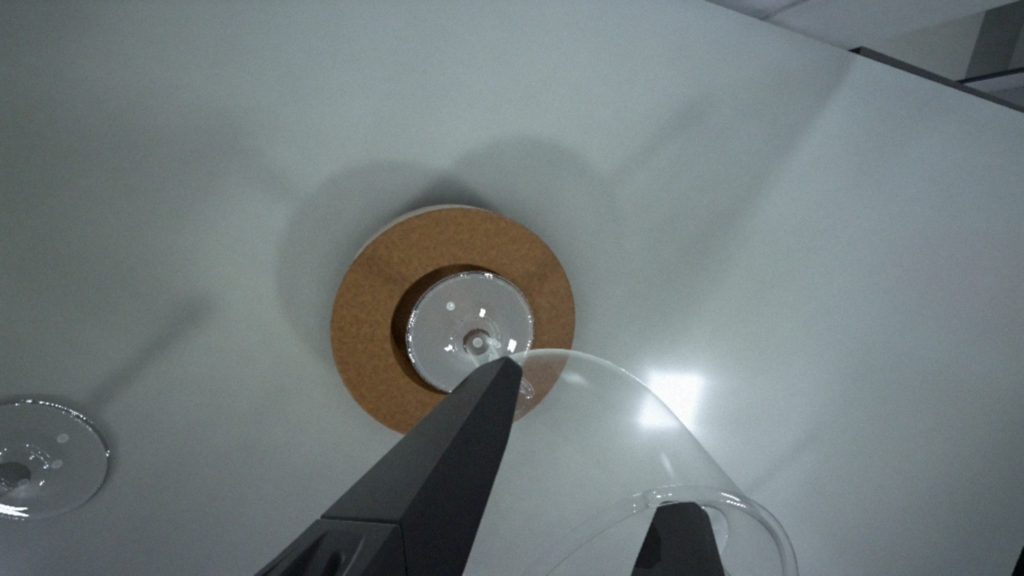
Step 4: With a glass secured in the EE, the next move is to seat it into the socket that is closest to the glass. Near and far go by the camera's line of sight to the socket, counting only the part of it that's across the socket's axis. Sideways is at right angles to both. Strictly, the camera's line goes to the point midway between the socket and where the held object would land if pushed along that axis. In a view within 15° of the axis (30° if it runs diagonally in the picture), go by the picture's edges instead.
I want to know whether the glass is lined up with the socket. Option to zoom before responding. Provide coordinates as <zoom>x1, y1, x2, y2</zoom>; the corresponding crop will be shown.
<zoom>220, 56, 740, 576</zoom>
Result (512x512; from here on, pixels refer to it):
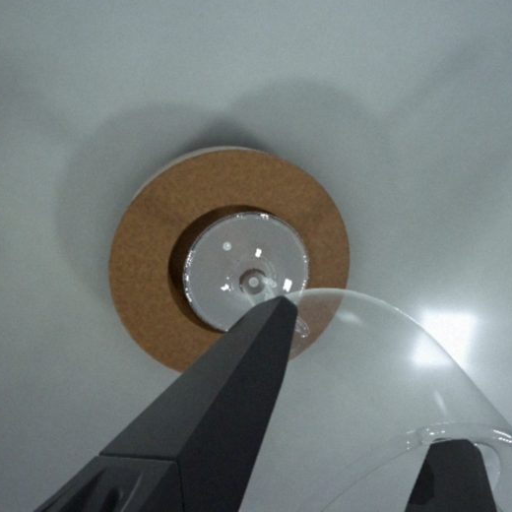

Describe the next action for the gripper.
Shift the glass 3.7 mm left and 2.8 mm to the near side. Then guide it straight in.
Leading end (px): (248, 273)
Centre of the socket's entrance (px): (237, 271)
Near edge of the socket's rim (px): (207, 211)
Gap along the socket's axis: 0.7 mm
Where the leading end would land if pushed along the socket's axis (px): (248, 273)
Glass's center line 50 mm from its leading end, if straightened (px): (273, 321)
